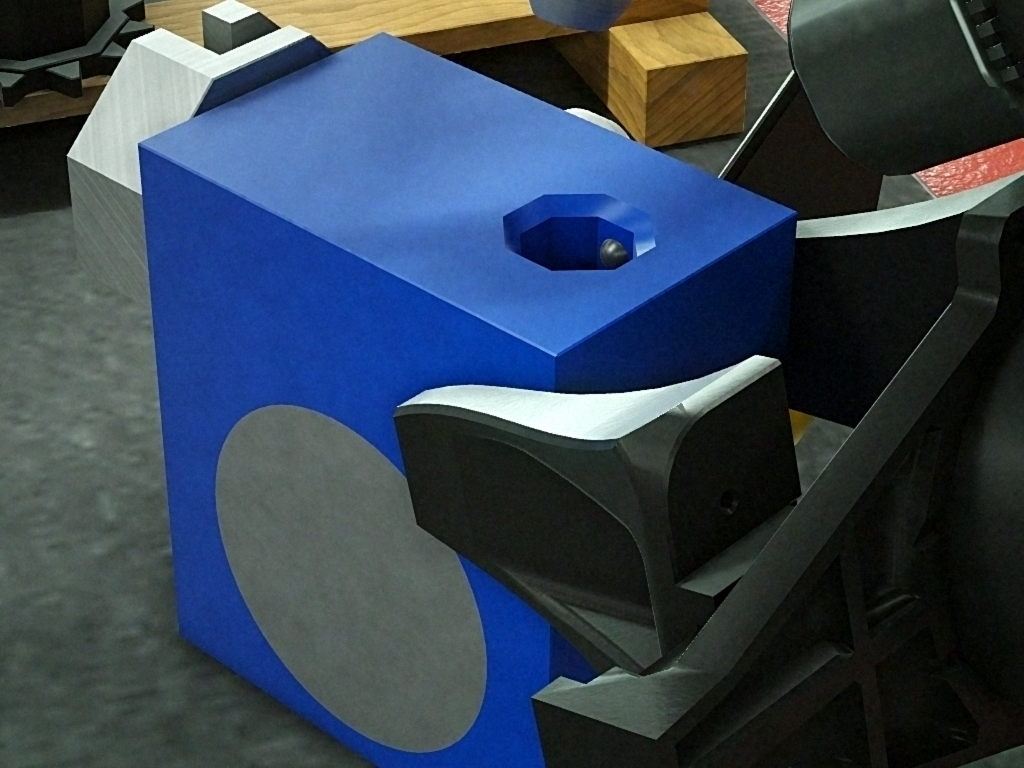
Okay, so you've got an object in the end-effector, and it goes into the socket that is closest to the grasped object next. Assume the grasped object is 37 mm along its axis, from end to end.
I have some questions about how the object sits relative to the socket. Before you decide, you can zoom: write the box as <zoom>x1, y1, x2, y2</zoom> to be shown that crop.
<zoom>450, 0, 850, 400</zoom>
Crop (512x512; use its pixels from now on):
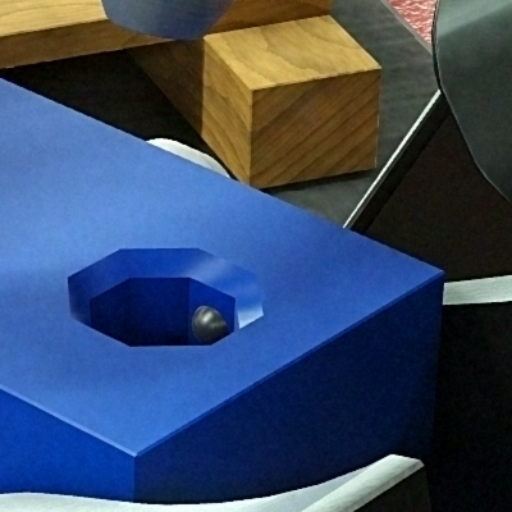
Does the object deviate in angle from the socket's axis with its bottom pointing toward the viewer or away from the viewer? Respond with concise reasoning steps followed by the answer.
If it were straight, the object would be seen about 64° from end-on
It's seen about 78° from end-on
Its top leans 78 - 64 = 14° away from the viewer, so its bottom points toward the viewer
Answer: Toward
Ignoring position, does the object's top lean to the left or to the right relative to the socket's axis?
Right
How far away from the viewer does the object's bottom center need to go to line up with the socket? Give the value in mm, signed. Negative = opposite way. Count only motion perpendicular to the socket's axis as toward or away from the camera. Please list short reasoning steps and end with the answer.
Bottom at [155, 26], socket at [165, 296]
Gap along the axis ≈ 33.1 mm
Pushed straight in, it lands at [151, 287]
Its miss has a component of 9.1 px away from the viewer
Scale that way ≈ 4.38 px/mm
Offset = 9.1 / 4.38 = 2.1 mm
Answer: -2.1
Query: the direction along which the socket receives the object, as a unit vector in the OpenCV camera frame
[0.00, 0.83, 0.56]
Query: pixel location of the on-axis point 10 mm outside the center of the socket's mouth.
[166, 220]
